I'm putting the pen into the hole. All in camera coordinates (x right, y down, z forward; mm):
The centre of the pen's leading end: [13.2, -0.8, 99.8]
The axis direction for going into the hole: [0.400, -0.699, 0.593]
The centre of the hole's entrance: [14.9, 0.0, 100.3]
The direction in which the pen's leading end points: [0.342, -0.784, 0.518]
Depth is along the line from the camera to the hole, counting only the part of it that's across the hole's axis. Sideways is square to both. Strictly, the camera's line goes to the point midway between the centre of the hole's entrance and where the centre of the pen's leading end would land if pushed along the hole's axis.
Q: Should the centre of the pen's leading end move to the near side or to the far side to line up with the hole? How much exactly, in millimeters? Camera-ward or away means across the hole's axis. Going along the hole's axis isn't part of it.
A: far side, 0.6 mm

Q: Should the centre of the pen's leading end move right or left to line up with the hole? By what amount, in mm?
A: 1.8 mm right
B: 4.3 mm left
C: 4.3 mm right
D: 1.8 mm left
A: A

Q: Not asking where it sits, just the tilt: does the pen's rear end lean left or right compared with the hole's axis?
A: right

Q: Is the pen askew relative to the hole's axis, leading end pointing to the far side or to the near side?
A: near side
